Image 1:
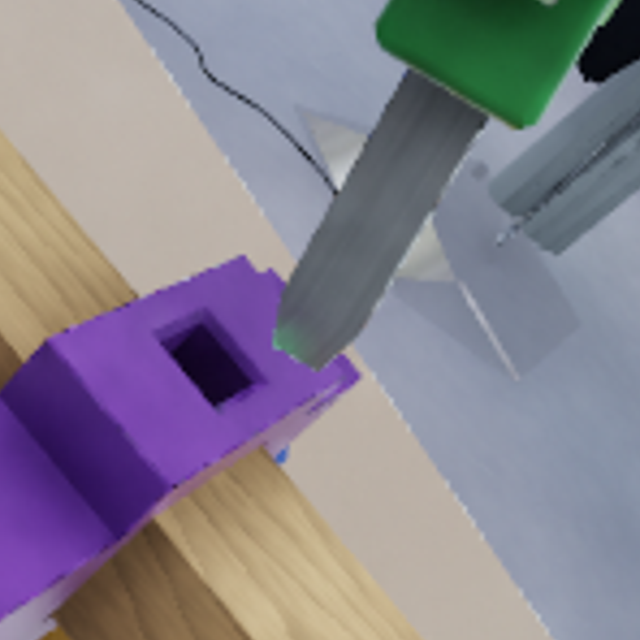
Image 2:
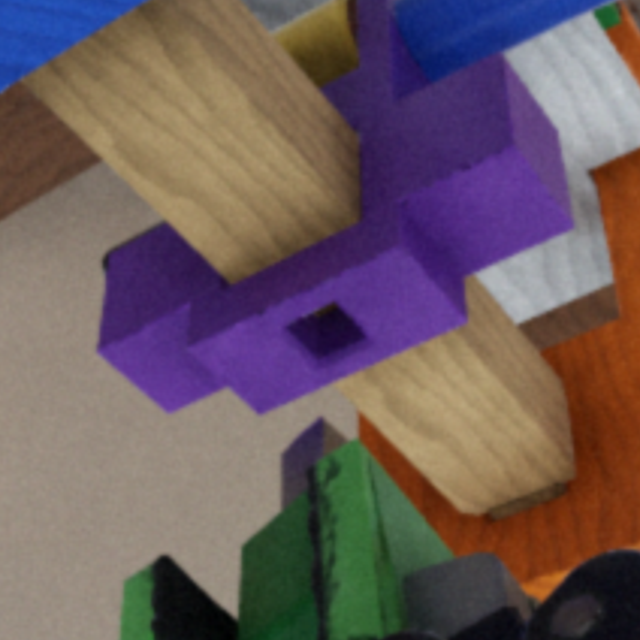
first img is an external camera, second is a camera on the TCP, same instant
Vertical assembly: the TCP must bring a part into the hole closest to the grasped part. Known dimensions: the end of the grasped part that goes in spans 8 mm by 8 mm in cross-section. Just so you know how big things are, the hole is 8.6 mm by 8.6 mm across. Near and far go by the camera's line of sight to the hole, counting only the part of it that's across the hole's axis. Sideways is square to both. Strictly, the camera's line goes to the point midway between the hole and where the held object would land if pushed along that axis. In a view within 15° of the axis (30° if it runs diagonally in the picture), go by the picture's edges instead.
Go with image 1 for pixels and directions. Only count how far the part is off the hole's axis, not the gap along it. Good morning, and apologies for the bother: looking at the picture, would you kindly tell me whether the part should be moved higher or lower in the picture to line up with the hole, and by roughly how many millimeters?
Higher, by 5.6 mm
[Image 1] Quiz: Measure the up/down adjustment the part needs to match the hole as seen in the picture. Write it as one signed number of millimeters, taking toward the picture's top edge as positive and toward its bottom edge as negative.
+5.6 mm
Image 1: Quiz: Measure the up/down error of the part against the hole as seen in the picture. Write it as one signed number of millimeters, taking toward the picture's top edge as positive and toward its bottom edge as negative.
-5.6 mm
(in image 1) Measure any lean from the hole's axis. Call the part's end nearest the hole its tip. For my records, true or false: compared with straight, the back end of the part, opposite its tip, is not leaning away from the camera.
False
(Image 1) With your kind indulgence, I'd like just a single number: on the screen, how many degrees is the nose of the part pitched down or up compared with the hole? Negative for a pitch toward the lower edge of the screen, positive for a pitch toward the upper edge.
-15°
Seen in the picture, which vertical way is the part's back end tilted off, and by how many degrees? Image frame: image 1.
Up, 15°
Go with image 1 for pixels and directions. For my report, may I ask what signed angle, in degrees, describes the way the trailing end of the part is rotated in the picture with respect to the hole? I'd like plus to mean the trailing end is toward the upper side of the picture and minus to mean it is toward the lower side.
+15°
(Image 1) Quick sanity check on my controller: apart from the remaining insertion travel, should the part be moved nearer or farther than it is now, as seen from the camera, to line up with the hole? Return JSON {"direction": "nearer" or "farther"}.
{"direction": "farther"}
